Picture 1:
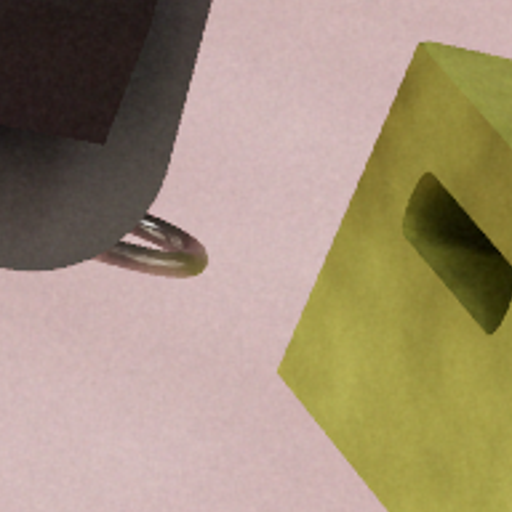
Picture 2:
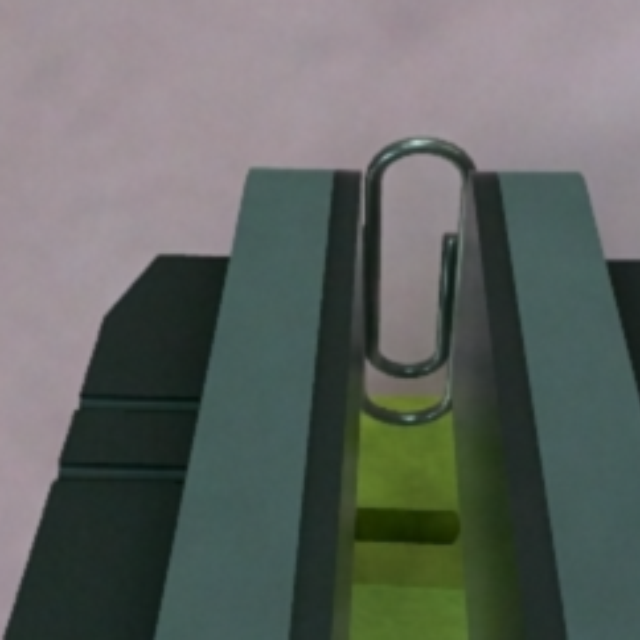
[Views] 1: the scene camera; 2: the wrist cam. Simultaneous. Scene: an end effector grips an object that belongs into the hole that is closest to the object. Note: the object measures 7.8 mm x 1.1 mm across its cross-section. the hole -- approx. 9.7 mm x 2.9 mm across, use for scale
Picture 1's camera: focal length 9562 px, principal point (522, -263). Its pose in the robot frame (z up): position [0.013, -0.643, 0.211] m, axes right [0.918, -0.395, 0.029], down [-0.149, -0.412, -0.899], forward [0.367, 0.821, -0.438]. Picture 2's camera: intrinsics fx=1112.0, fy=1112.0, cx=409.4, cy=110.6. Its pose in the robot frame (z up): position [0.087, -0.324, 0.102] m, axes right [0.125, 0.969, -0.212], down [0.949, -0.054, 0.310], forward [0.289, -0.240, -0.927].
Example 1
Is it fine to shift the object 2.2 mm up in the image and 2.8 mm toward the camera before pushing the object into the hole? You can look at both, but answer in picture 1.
Not yet. Swing the object's tail end 3 deg down in the image and 12 deg toward the camera, pivoting on its leading end. Twist it 9 deg clockwise, as seen from its tail end. Then make that move, and slide it straight in.
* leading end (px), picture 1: (205, 257)
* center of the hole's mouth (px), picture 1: (458, 252)
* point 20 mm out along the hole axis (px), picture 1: (10, 157)
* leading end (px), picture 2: (404, 423)
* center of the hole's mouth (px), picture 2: (400, 525)
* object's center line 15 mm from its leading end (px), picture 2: (409, 290)
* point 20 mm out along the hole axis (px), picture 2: (340, 369)
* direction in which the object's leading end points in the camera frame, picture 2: [-0.03, 0.77, 0.64]
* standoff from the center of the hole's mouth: 9.3 mm
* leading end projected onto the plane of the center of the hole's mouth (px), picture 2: (427, 491)
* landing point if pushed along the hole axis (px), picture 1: (411, 300)
